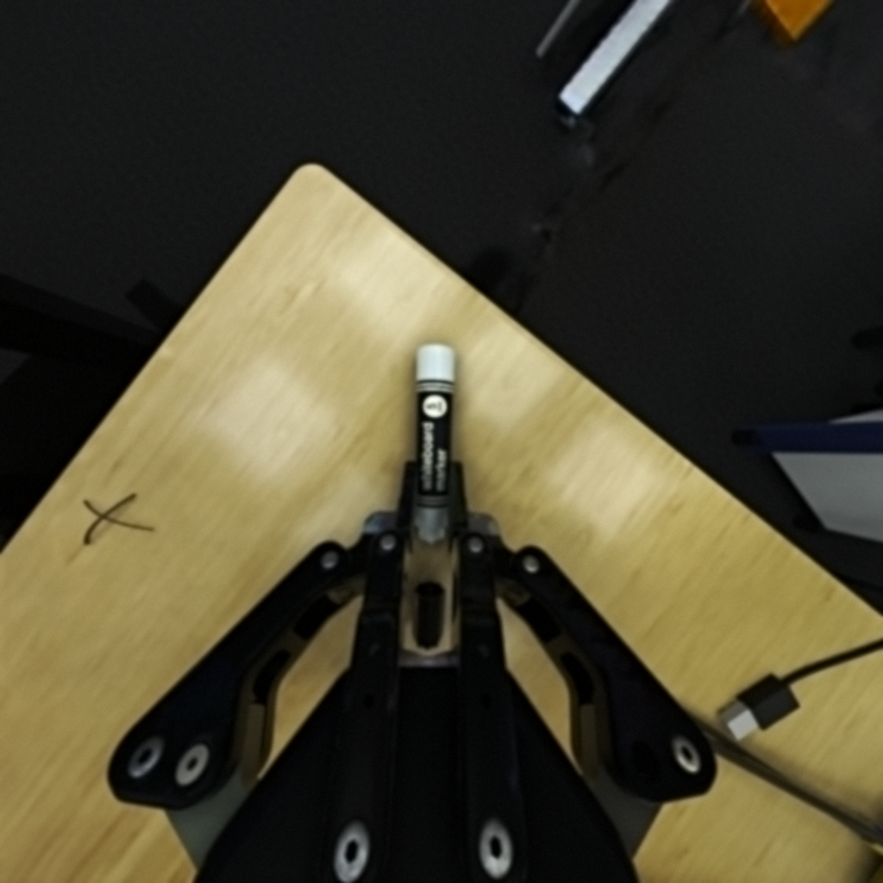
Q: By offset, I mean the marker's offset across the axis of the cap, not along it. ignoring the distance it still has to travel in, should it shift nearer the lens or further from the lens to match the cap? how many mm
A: nearer the lens, 1.5 mm
